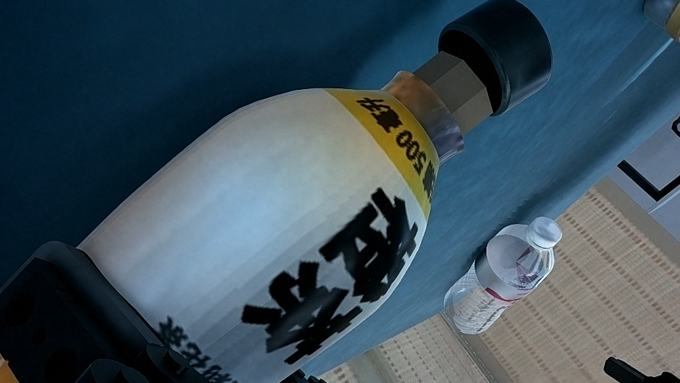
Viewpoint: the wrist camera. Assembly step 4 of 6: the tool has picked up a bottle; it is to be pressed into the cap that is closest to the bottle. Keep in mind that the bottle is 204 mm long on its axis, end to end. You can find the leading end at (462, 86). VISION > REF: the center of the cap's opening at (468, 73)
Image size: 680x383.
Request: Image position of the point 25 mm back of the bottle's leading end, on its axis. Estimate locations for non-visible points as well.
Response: (396, 138)
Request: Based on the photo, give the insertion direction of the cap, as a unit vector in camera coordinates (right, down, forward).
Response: [0.83, -0.53, 0.15]
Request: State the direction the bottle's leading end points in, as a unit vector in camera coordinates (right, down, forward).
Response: [0.78, -0.62, 0.08]
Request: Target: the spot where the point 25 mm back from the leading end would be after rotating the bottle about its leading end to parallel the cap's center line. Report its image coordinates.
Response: (392, 130)
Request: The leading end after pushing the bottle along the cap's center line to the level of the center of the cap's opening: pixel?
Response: (468, 83)
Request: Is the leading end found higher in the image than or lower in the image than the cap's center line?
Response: lower
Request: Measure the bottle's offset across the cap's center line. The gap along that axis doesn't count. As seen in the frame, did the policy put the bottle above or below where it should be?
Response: Below
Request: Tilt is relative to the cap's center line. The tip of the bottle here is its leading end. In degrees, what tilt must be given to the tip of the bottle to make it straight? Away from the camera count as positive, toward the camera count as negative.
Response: +4°
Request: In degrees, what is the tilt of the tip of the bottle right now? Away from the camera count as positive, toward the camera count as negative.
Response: -4°
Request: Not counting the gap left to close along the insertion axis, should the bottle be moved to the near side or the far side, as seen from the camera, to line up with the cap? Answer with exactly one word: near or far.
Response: near
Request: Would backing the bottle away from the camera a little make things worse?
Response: Yes
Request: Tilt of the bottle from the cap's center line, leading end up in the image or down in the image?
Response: up
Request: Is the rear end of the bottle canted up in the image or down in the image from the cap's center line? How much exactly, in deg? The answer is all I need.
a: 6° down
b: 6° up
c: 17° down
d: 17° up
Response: a
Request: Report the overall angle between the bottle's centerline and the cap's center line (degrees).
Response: 7
